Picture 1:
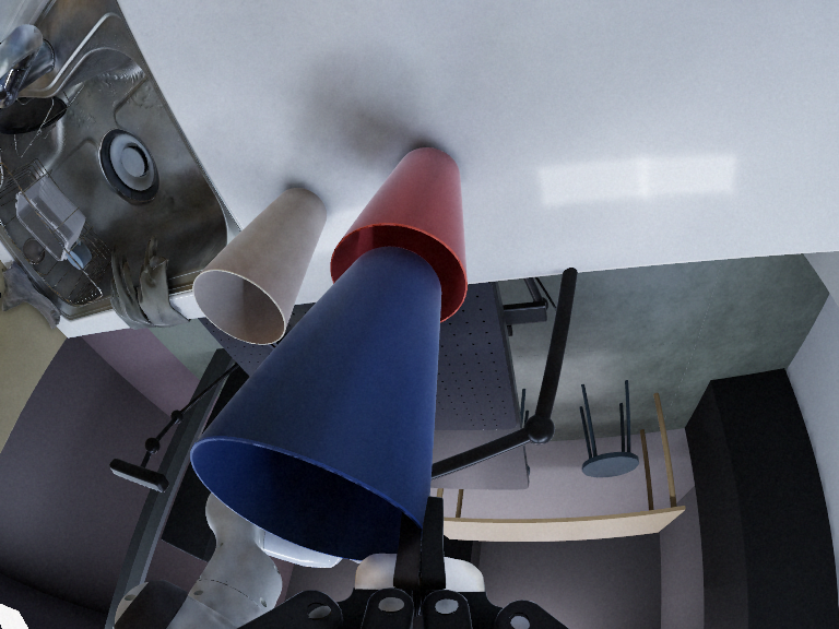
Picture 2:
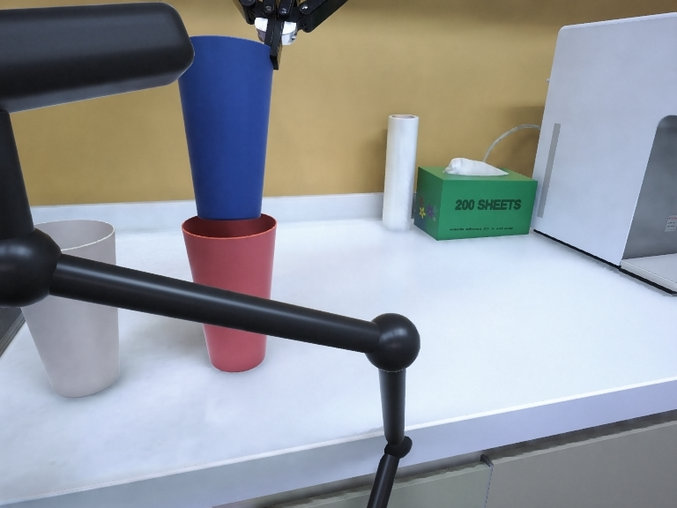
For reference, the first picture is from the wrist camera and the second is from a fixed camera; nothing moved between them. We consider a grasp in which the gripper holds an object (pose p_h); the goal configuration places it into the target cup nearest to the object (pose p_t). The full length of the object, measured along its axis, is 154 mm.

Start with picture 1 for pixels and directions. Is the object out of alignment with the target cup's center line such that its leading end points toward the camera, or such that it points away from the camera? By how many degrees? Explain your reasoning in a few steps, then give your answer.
If it were straight, the object would be seen about 45° from end-on
It's seen about 35° from end-on
Its back end leans 45 - 35 = 10° toward the camera, so its leading end points away from the camera
=> Away, 10 deg
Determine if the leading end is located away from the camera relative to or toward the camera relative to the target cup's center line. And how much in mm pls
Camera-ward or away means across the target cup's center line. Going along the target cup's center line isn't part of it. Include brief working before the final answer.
Picture 1: leading end at (395, 287), target cup at (397, 281)
Picture 2: leading end at (229, 217), target cup at (230, 223)
Let g be the gap along the axis, d the offset away from picture 1's camera, and s the offset to the right in picture 1
s ≈ -0.3 mm
In picture 1 it looks 3.7 mm out along the axis: 0.7 g + 0.72 d = 3.7
In picture 2 it looks 5.6 mm out along the axis: 0.96 g - 0.26 d - 0.14 s = 5.6
Solving: g = 5.7 mm, d = -0.4 mm
=> Toward, 0.4 mm
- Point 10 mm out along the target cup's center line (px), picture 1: (393, 292)
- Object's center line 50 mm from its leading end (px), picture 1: (374, 336)
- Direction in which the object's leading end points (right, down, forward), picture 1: [0.17, -0.58, 0.80]
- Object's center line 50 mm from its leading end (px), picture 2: (228, 165)
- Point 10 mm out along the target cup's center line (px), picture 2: (229, 213)
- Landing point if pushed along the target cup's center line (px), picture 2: (230, 223)
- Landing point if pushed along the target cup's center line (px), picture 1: (396, 281)
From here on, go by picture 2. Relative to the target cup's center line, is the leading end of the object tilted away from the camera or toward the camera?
Toward
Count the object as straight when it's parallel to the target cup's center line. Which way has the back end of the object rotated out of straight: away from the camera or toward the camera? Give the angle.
Away from the camera, 11°
